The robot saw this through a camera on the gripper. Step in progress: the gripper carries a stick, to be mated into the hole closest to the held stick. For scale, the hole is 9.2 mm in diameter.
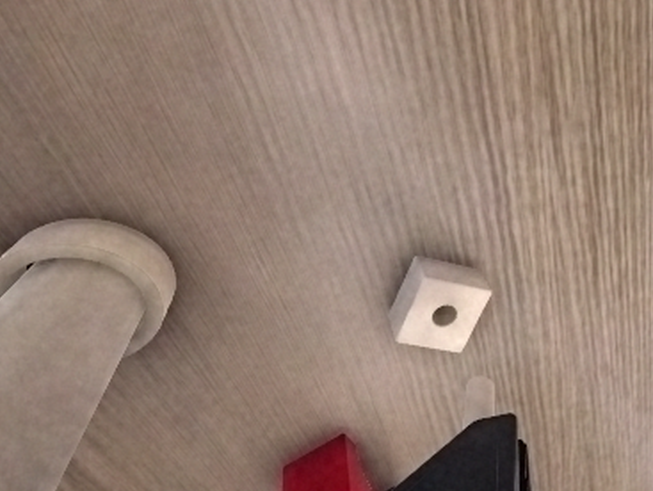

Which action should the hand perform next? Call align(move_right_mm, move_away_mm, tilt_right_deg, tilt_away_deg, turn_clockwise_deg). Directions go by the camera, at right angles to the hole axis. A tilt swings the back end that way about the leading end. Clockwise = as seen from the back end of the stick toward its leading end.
align(-1.7, -5.3, 18, 11, 0)
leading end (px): (480, 386)
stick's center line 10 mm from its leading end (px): (479, 409)
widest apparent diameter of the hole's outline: 26 px
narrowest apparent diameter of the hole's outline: 19 px
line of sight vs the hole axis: 40°
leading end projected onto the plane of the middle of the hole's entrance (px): (453, 324)
